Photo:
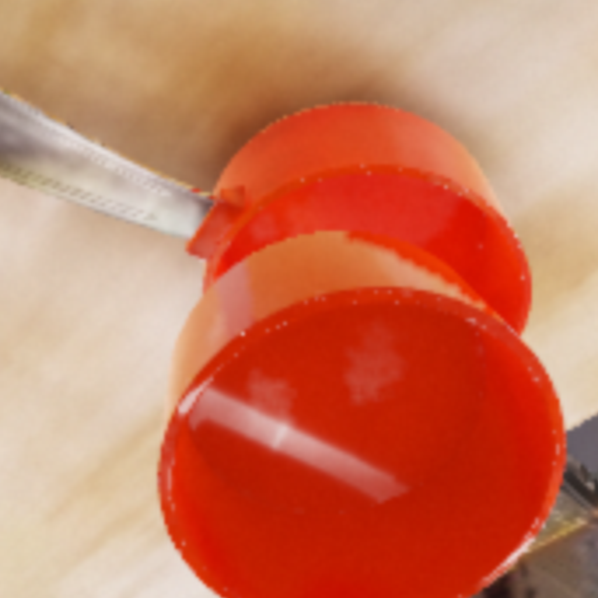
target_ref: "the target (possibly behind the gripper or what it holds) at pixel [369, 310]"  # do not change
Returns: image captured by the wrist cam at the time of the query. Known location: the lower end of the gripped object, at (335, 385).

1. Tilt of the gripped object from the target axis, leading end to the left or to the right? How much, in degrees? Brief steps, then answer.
Leading end at (335, 385)
30 mm back along its center line: (368, 477)
If it were straight, that would be at (348, 516)
The difference has a component of 25.0 px to the right
At about 6.48 px/mm, that's 25.0 / 6.48 = 3.9 mm
Its back end leans asin(3.9 / 30) = 7° that way, so its leading end points to the left
Final answer: left, 7 degrees

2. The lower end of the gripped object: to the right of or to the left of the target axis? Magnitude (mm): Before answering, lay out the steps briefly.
Leading end at (335, 385), target at (369, 310)
Gap along the axis ≈ 34.6 mm
Pushed straight in, it lands at (321, 273)
Its miss has a component of 41.1 px to the left
Scale that way ≈ 4.68 px/mm
Offset = 41.1 / 4.68 = 8.8 mm
Final answer: left, 8.8 mm

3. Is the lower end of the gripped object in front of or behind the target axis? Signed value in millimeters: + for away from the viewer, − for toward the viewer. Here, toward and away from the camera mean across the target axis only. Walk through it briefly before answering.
Leading end at (335, 385), target at (369, 310)
Gap along the axis ≈ 34.6 mm
Pushed straight in, it lands at (321, 273)
Its miss has a component of 42.3 px toward the viewer
Scale that way ≈ 3.67 px/mm
Offset = 42.3 / 3.67 = 11.5 mm
Final answer: -11.5

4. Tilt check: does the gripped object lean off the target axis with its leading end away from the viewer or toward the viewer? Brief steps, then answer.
If it were straight, the gripped object would be seen about 44° from end-on
It's seen about 29° from end-on
Its back end leans 44 - 29 = 15° toward the viewer, so its leading end points away from the viewer
Final answer: away
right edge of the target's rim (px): (524, 295)
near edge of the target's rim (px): (348, 174)
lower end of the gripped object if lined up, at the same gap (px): (388, 423)
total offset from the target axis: 14.5 mm
